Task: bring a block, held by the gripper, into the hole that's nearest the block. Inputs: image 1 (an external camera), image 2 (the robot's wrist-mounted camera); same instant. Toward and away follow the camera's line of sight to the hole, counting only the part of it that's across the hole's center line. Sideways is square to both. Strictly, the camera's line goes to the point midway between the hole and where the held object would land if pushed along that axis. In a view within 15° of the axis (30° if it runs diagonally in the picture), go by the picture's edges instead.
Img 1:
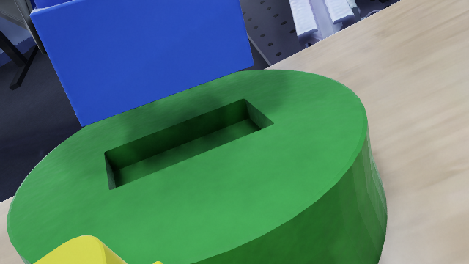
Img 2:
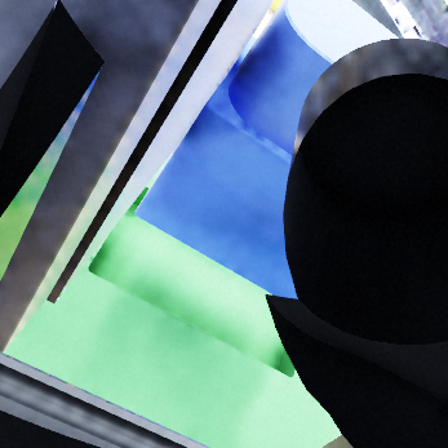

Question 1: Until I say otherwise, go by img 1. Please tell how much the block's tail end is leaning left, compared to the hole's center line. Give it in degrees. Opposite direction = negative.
-1
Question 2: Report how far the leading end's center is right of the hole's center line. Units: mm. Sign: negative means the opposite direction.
-0.6
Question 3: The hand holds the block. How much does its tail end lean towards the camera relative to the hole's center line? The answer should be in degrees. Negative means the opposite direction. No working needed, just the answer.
1
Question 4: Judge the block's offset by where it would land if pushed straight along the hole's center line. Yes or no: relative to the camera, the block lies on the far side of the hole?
No
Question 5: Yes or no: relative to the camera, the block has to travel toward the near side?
No
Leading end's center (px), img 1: [163, 82]
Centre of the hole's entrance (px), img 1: [185, 138]
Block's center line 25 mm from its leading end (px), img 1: [141, 17]
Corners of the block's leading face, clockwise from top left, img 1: [80, 98], [227, 47], [255, 65], [81, 127]
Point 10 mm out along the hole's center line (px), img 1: [177, 117]
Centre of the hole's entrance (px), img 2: [215, 279]
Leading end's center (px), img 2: [262, 235]
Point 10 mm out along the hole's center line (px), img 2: [231, 264]
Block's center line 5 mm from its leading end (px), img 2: [272, 226]
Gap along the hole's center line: 25.8 mm
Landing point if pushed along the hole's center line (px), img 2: [219, 276]
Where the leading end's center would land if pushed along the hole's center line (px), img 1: [184, 140]
